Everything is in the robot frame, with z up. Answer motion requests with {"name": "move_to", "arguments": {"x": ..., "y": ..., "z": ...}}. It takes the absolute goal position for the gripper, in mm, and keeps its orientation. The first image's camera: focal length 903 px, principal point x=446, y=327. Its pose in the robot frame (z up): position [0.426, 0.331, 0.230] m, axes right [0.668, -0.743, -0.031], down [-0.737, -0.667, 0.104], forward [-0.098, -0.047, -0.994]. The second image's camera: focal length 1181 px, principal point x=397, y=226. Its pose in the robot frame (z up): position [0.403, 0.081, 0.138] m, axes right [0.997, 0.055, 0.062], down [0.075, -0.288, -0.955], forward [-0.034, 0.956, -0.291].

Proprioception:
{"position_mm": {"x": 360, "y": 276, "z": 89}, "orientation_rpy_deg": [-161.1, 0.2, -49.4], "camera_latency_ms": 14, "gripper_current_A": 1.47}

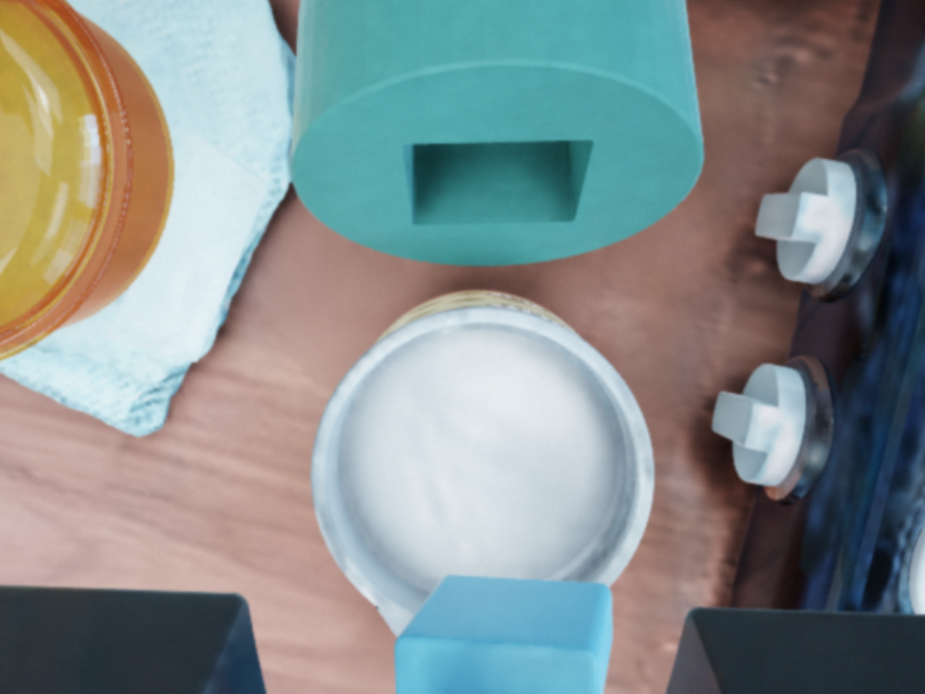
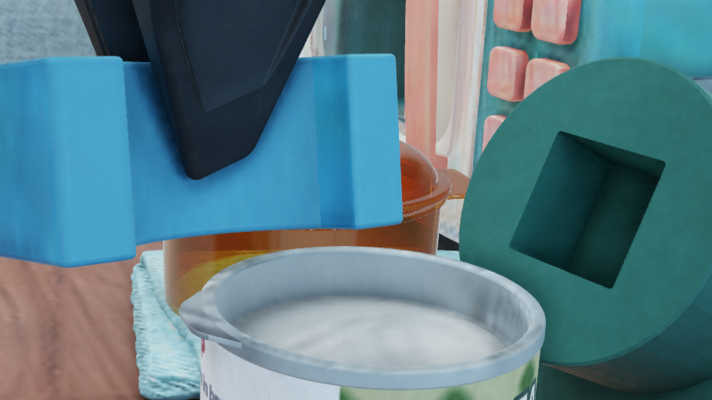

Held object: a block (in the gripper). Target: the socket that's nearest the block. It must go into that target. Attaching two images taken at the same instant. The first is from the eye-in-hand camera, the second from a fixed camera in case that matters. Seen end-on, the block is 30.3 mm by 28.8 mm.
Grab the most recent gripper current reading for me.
1.47 A

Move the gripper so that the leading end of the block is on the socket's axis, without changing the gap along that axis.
{"name": "move_to", "arguments": {"x": 363, "y": 279, "z": 98}}

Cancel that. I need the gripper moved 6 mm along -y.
{"name": "move_to", "arguments": {"x": 360, "y": 270, "z": 89}}
